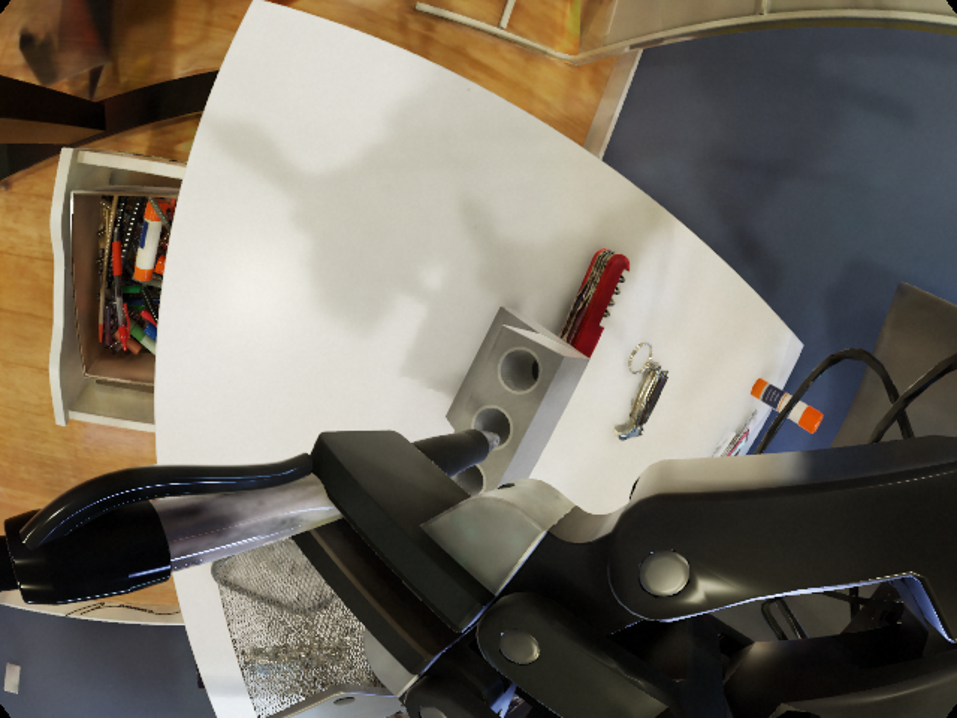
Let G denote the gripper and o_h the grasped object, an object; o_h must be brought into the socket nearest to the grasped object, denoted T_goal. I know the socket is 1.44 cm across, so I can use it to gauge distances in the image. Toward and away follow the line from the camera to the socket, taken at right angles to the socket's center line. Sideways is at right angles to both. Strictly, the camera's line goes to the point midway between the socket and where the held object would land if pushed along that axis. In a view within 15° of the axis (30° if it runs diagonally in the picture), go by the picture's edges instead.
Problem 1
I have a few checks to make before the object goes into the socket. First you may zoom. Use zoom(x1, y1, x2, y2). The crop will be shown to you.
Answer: zoom(420, 370, 570, 520)
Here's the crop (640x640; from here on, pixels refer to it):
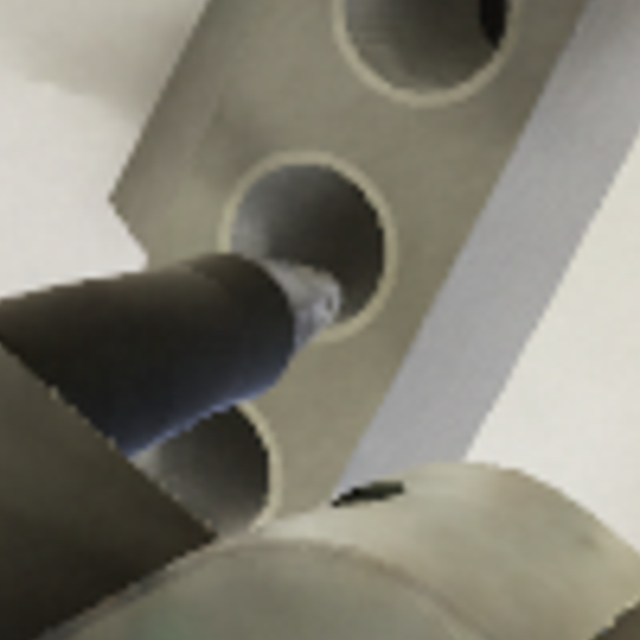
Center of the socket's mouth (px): [306, 247]
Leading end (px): [317, 295]
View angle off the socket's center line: 27°
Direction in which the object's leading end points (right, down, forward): [0.38, 0.06, 0.92]
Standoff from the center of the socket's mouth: 1 mm
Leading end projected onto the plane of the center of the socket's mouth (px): [320, 293]
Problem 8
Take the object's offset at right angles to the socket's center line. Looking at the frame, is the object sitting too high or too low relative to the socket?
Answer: Too low
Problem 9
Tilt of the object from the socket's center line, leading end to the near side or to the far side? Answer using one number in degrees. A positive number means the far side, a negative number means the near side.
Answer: 5
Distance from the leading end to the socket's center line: 4 mm
